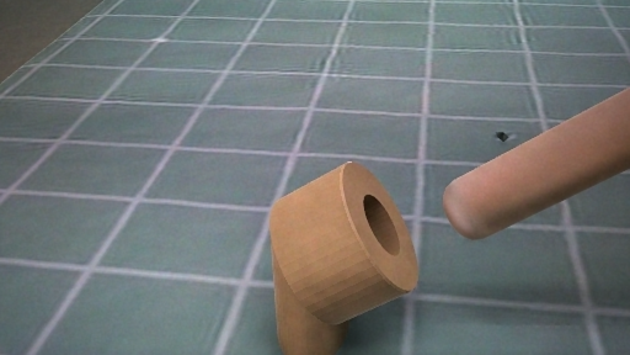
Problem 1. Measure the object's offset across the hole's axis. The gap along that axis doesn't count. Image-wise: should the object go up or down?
Up
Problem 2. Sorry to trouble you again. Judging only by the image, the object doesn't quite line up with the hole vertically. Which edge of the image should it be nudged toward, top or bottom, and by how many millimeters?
Top, 5.8 mm
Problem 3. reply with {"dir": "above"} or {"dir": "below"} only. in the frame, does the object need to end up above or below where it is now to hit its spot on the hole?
{"dir": "above"}
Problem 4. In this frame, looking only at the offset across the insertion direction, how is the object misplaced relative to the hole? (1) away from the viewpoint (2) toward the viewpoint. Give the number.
1
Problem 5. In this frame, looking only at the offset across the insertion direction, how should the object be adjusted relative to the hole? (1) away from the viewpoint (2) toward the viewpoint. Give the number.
2
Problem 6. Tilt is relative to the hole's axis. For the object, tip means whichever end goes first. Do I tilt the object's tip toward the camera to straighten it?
Yes.
